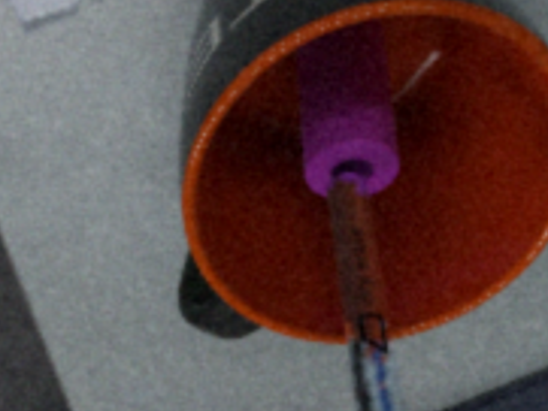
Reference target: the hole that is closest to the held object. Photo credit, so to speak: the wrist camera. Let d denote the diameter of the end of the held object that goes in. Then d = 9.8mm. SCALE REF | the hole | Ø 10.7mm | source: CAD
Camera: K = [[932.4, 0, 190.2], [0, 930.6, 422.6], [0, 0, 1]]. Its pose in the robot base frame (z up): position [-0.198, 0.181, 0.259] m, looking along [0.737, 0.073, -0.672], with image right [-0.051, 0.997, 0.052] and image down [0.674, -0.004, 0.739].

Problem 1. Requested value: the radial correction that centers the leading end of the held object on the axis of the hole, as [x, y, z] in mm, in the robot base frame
[1.6, 2.2, -0.6]
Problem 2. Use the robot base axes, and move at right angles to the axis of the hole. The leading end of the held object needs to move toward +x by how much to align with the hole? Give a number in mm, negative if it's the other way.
1.6
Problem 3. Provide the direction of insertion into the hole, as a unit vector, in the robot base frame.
[-0.35, 0.02, -0.94]
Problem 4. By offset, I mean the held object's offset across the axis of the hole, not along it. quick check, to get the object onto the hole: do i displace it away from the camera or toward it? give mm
away from the camera, 2.2 mm
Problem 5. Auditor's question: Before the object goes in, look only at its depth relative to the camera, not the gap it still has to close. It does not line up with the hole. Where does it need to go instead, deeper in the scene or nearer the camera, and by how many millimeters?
Deeper in the scene, 2.2 mm
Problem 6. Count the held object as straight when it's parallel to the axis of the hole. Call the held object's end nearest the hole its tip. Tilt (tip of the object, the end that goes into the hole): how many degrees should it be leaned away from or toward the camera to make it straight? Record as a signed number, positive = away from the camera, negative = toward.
-14.3°
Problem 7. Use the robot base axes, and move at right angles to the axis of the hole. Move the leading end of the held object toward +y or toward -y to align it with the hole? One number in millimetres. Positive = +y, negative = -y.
2.2
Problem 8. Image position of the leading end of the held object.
(346, 186)
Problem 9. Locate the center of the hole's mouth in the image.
(351, 172)
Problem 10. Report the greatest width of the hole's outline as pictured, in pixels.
44 px
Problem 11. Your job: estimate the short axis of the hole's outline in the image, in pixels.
26 px
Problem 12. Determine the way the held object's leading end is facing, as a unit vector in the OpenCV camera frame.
[0.00, -0.81, 0.59]
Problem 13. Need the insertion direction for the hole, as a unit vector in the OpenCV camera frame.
[-0.01, -0.93, 0.37]
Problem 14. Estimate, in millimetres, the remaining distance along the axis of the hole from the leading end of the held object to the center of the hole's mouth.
5.6 mm
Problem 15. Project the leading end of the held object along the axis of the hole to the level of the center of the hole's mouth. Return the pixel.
(344, 167)
